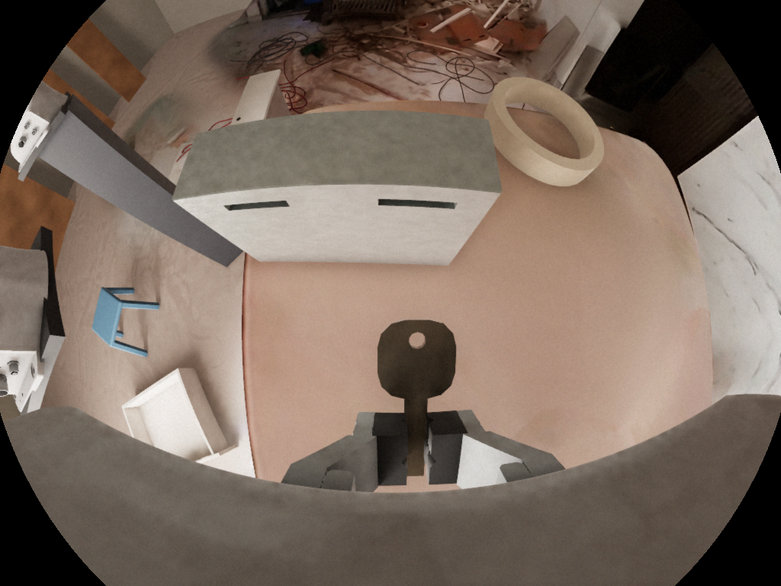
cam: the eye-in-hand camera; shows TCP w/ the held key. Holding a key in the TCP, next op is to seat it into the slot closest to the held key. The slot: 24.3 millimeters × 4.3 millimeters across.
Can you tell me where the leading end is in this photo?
[417, 319]
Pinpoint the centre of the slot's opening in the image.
[417, 203]
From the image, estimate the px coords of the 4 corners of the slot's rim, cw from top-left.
[377, 198], [457, 202], [454, 209], [378, 205]
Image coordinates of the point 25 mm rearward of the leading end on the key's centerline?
[415, 400]
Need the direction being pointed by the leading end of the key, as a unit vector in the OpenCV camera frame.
[0.00, -1.00, -0.01]
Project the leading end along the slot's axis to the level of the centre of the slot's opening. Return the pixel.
[417, 209]
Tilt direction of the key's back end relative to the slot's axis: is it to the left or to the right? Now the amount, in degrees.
1° right
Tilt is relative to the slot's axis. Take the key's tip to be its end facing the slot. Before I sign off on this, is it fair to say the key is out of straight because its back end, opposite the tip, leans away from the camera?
Yes
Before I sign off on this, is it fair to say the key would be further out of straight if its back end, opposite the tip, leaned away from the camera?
Yes
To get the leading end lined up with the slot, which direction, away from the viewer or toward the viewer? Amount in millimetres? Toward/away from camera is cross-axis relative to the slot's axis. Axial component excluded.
4.3 mm toward
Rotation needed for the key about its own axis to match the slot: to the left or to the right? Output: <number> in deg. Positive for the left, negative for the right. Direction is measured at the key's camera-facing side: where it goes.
-1
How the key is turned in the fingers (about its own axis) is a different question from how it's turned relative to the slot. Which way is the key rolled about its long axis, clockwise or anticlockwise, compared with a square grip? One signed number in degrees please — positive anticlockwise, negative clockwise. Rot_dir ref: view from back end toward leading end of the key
0
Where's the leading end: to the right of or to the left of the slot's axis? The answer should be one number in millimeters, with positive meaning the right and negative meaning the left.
0.1
